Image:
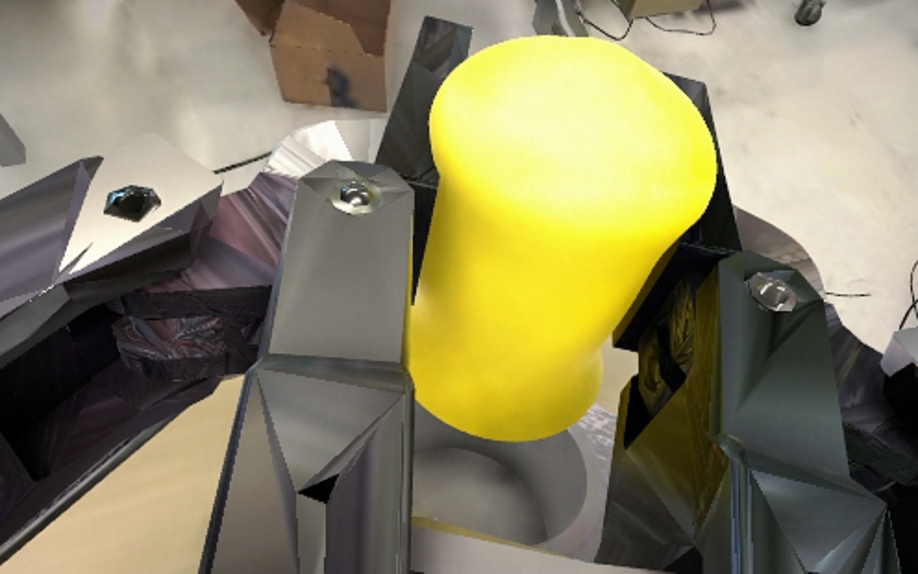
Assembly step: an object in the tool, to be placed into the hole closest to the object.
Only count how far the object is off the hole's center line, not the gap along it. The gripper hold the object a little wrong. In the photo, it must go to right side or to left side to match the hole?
Right side

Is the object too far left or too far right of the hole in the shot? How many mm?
Left, 6.5 mm

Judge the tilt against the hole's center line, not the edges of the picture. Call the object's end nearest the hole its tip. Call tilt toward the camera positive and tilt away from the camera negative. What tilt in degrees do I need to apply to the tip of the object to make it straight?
+10°

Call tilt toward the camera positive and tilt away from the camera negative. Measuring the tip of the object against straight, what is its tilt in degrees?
-10°
